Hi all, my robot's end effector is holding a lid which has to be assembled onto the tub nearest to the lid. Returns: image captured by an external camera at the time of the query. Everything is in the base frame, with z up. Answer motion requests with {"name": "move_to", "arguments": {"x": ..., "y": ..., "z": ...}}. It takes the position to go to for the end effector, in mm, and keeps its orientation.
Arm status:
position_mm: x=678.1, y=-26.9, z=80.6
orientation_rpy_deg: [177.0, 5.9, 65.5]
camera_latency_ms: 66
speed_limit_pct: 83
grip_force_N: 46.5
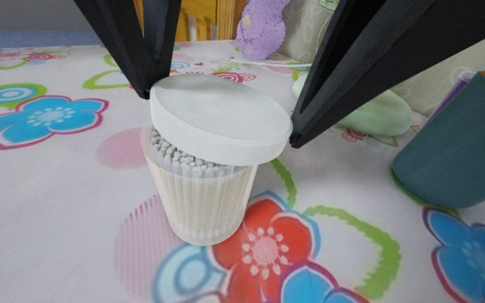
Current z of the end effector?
80.6 mm
